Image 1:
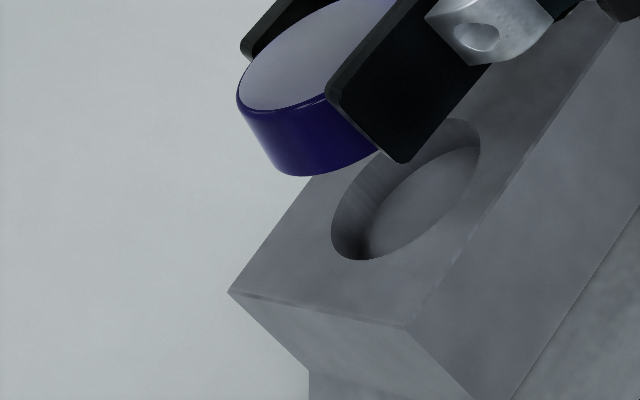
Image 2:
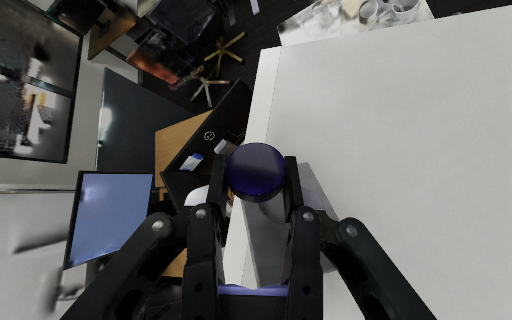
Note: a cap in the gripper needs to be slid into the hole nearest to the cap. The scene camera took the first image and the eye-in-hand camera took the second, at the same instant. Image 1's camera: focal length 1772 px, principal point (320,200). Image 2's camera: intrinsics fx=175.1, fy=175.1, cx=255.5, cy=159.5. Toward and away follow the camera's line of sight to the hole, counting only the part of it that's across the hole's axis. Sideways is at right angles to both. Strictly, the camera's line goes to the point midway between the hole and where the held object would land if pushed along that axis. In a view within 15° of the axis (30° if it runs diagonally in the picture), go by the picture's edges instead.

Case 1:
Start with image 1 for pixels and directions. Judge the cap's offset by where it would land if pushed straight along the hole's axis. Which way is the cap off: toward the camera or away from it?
Toward the camera, 23.9 mm.

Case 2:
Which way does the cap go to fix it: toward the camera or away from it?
Away from the camera, 23.9 mm.

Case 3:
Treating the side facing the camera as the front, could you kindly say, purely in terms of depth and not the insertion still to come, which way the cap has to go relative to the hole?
Toward the back

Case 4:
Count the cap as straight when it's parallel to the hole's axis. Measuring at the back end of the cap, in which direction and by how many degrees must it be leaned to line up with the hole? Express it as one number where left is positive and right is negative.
+10°

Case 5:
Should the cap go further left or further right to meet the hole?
left
